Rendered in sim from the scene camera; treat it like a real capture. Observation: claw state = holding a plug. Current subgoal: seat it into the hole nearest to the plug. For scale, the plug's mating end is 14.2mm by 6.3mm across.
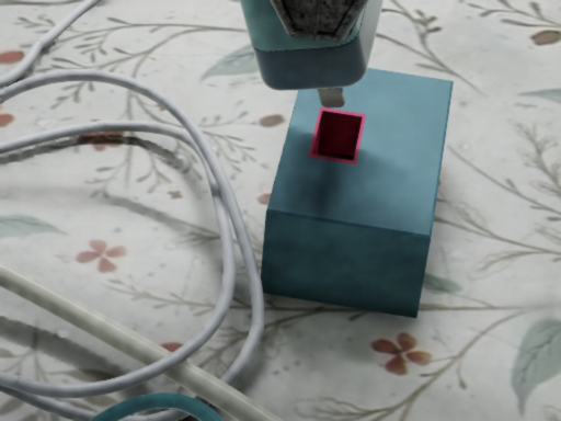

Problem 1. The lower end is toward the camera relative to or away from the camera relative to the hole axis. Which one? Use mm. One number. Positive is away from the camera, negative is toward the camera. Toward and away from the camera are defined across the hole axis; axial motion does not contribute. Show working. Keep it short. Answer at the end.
Lower end at (338, 91), hole at (337, 135)
Gap along the axis ≈ 14.2 mm
Pushed straight in, it lands at (333, 133)
Its miss has a component of 0.7 px away from the camera
Scale that way ≈ 2.36 px/mm
Offset = 0.7 / 2.36 = 0.3 mm
Answer: +0.3
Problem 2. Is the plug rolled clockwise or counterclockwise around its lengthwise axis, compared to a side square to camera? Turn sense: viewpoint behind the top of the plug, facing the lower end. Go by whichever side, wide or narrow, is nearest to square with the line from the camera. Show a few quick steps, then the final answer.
Across its lower end, its midline runs from (326, 91) to (350, 90)
Square to the camera, that would run from (326, 94) to (350, 88)
So it's rolled about 18° clockwise
Answer: clockwise
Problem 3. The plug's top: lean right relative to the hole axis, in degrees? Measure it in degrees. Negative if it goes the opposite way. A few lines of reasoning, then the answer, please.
Lower end at (338, 91)
10 mm back along its center line: (330, 60)
If it were straight, that would be at (342, 60)
The difference has a component of 11.1 px left
At about 3.92 px/mm, that's 11.1 / 3.92 = 2.8 mm
Its top leans asin(2.8 / 10) = 16° that way, so its lower end points right
Answer: -16
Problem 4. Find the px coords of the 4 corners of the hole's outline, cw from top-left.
(322, 110), (362, 116), (353, 160), (311, 154)
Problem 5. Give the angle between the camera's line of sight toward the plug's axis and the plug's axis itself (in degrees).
53
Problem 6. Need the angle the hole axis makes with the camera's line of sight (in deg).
51
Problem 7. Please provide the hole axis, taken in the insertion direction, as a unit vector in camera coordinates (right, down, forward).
[-0.07, 0.75, 0.66]
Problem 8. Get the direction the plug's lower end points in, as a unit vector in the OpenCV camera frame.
[0.22, 0.73, 0.65]
